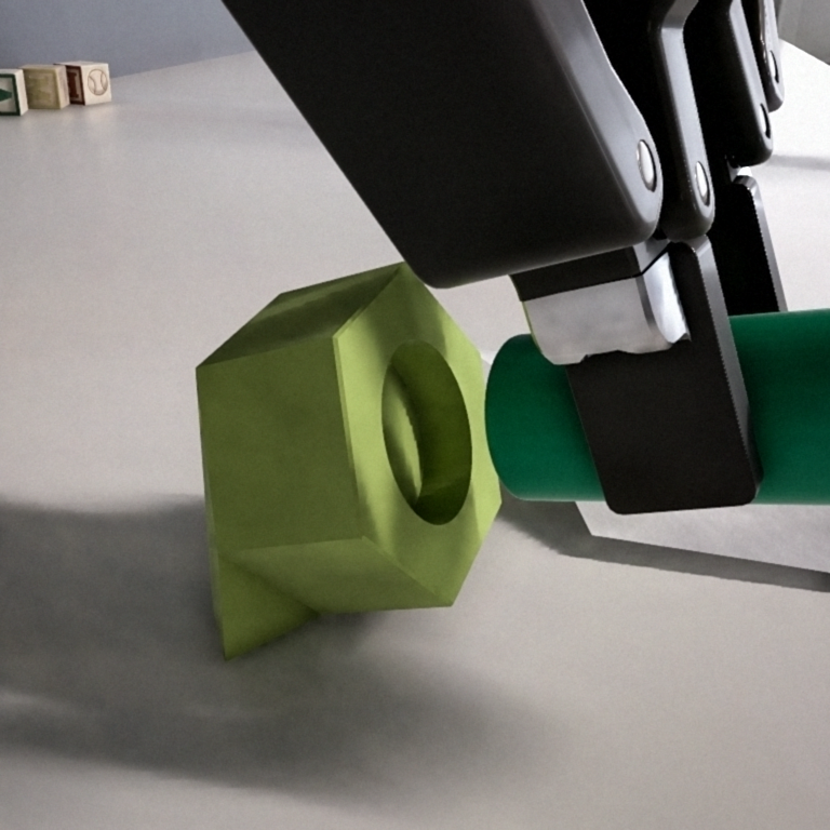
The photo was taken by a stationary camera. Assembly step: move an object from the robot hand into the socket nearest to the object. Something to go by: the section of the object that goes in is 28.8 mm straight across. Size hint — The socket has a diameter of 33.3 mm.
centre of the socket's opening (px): x=430, y=431
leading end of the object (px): x=519, y=417
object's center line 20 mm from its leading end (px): x=631, y=413
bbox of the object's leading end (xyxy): [481, 334, 553, 500]
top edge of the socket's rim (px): x=415, y=339
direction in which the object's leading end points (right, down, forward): [-0.85, 0.03, 0.53]
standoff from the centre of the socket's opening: 15.4 mm
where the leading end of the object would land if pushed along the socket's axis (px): x=442, y=429
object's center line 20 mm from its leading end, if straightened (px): x=632, y=399
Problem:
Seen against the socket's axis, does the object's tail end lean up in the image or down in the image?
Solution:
down
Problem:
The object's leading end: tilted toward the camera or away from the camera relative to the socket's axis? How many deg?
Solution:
away, 3.7°
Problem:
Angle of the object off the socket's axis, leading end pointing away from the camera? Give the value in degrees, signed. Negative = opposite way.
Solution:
3.7
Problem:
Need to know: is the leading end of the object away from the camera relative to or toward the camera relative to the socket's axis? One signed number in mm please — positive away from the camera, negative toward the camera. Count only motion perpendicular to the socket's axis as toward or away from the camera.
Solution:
4.6
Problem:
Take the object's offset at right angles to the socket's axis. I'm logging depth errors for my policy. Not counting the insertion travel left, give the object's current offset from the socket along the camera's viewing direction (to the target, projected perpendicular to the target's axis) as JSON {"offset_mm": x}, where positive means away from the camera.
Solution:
{"offset_mm": 4.6}
